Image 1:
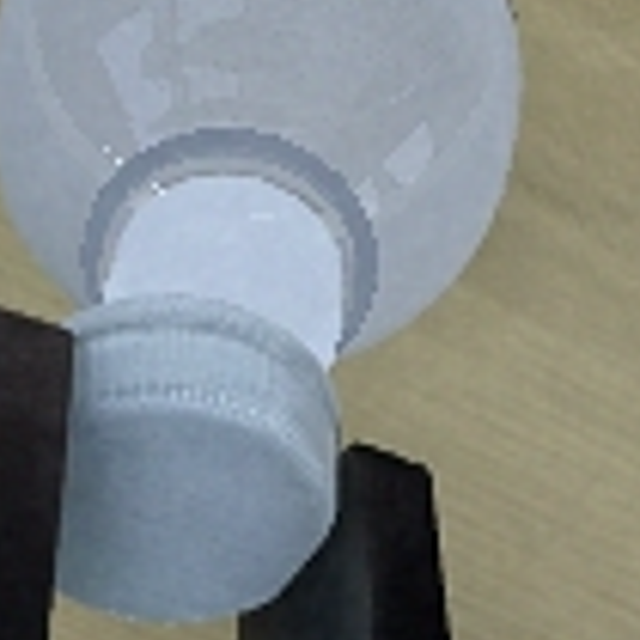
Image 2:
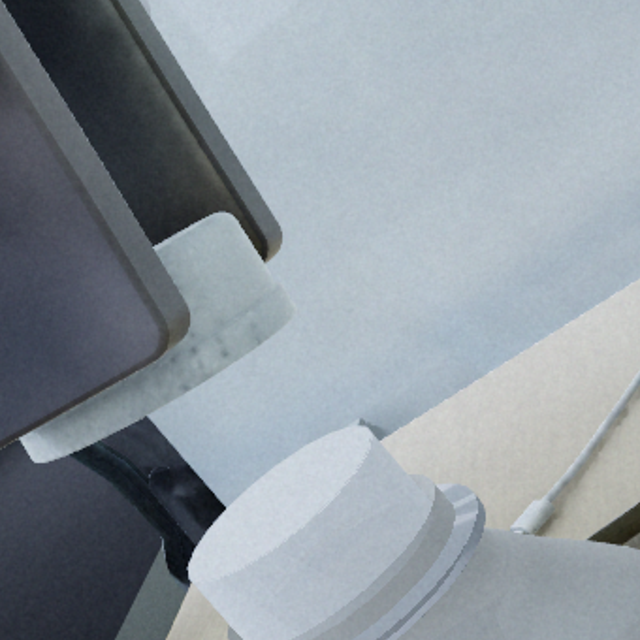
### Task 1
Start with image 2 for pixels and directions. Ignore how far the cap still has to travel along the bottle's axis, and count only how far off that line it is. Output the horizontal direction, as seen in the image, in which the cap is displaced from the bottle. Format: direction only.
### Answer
left
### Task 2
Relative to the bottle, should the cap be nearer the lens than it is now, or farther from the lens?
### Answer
Farther
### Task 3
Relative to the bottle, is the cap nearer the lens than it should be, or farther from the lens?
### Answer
Nearer
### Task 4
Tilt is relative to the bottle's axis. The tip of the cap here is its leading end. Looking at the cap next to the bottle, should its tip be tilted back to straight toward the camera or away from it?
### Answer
Its tip should be tilted back away from the camera.
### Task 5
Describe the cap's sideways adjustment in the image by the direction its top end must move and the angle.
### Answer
Left, 10°
